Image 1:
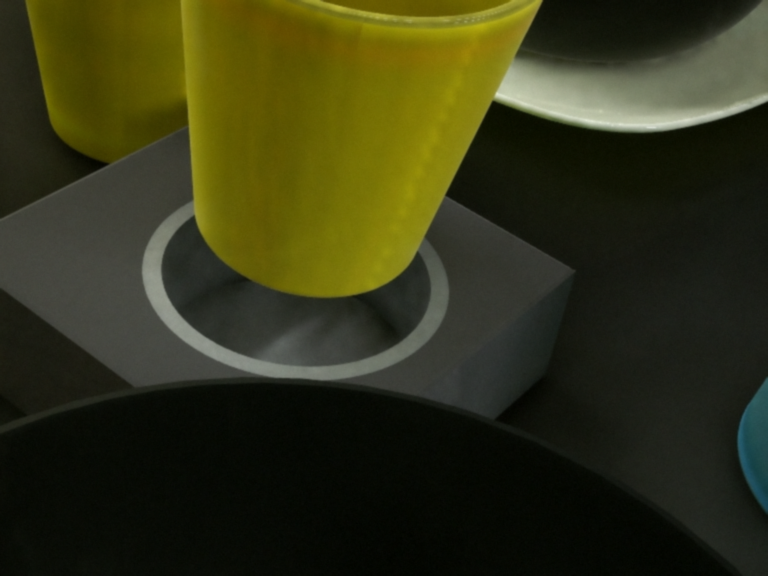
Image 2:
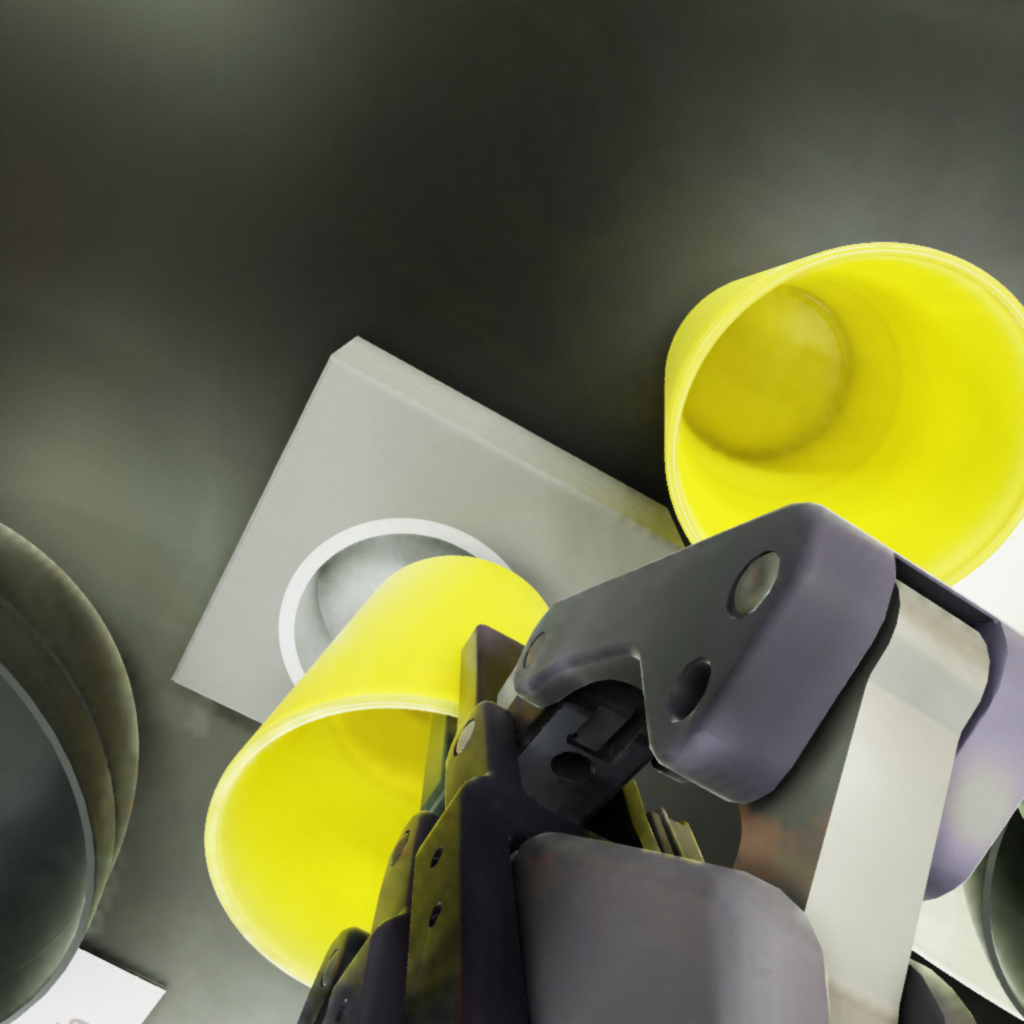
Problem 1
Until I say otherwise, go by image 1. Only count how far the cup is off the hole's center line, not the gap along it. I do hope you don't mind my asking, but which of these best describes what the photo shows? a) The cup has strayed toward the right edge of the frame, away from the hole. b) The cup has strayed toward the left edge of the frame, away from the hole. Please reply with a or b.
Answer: a
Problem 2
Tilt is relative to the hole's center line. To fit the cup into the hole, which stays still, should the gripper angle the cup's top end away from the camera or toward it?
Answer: Angle the top end 3 degrees away from the camera.
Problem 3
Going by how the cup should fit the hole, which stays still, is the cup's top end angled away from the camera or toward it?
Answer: The top end is angled 3 degrees toward the camera.
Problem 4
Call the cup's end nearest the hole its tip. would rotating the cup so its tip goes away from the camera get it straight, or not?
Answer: no
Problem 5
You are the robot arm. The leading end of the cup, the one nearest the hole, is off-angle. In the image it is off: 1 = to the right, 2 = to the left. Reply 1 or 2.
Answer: 2
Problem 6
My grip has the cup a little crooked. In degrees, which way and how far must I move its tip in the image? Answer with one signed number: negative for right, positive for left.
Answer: -3°
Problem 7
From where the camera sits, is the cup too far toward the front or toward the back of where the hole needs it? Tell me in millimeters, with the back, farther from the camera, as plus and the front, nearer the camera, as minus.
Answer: +14.9 mm
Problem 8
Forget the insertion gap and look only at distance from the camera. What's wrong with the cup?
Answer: Too far from the camera.
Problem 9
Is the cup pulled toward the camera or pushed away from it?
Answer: pushed
